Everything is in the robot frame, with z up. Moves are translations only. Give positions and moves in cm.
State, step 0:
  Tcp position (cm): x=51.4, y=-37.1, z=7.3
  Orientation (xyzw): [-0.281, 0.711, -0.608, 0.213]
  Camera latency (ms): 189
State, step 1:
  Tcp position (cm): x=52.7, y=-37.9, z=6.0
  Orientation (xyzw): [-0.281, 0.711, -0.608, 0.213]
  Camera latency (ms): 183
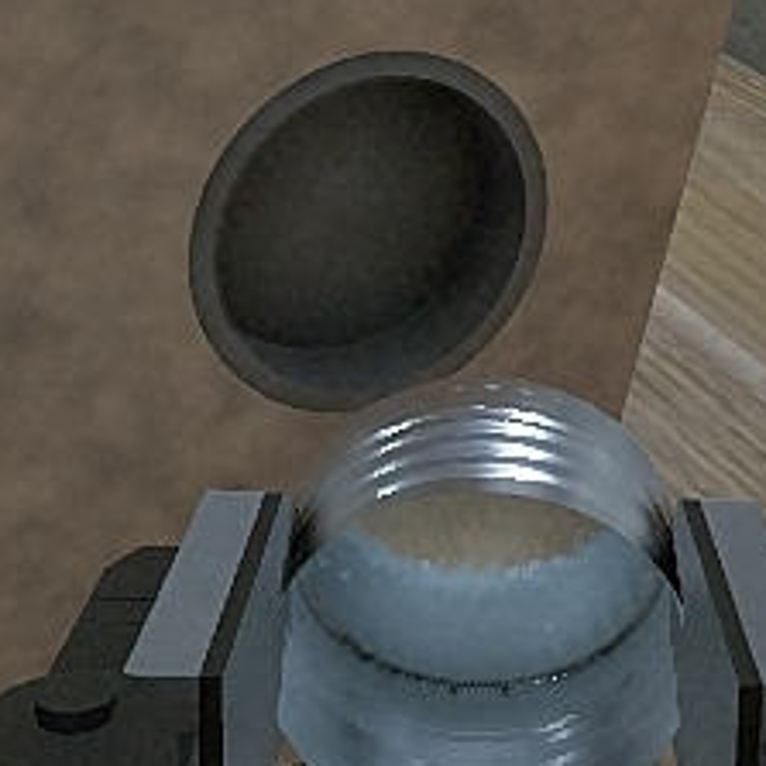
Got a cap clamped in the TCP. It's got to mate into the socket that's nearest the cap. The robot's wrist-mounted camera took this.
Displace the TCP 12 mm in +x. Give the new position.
x=53.9, y=-37.9, z=6.0
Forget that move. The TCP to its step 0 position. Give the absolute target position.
x=51.4, y=-37.1, z=7.3
